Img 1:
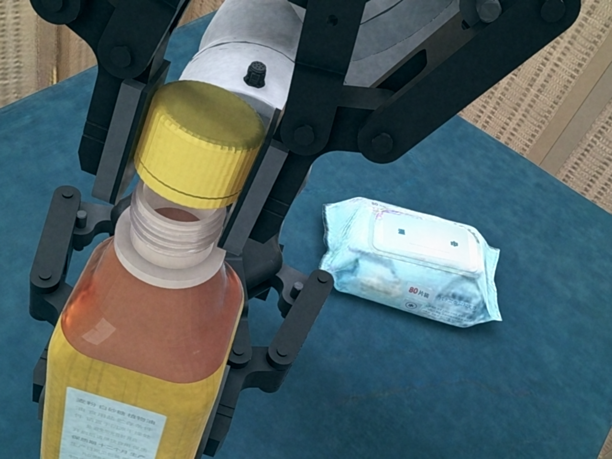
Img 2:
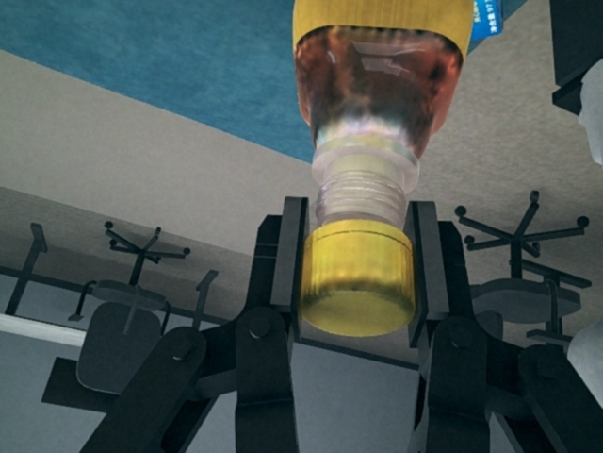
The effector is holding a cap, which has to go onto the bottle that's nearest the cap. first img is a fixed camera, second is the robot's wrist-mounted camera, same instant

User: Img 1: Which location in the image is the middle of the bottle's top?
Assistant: (182, 193)

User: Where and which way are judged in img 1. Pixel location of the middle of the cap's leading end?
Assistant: (188, 173)

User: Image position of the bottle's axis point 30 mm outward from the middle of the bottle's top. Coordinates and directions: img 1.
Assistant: (200, 111)

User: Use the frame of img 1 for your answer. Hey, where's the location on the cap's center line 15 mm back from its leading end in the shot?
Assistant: (204, 130)

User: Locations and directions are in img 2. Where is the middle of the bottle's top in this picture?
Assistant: (358, 230)

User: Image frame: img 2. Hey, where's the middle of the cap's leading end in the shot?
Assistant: (357, 248)

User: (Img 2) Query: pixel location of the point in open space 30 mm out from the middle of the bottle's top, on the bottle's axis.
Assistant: (346, 330)

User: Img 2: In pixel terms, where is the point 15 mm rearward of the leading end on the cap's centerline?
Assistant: (356, 295)

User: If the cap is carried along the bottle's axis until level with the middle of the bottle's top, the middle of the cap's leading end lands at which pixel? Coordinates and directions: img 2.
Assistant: (359, 228)

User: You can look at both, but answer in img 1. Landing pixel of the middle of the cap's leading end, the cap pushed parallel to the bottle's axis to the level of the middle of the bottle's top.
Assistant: (185, 189)

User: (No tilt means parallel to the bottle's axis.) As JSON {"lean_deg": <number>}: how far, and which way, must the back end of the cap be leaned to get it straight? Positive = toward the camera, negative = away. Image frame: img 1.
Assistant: {"lean_deg": 8}

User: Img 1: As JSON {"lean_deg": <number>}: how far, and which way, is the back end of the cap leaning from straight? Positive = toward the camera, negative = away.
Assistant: {"lean_deg": -8}

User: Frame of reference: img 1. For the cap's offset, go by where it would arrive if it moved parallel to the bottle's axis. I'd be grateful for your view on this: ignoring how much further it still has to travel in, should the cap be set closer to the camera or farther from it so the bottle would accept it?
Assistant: closer

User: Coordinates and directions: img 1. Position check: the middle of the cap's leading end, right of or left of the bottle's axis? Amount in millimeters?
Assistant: 0.6 mm right

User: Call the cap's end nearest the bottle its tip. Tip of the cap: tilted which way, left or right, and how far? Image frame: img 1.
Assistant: 6° to the left

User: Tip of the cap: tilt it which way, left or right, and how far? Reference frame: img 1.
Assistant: 6° to the right
